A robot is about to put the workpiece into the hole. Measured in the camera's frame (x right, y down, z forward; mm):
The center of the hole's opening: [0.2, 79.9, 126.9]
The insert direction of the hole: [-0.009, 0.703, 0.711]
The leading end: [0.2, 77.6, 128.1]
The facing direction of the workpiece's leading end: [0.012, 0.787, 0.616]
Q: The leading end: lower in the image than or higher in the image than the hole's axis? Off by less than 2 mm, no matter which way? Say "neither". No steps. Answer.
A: Higher
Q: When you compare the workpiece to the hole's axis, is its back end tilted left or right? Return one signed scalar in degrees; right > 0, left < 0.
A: -1
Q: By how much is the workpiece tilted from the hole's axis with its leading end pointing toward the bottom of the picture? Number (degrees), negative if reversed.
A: +7
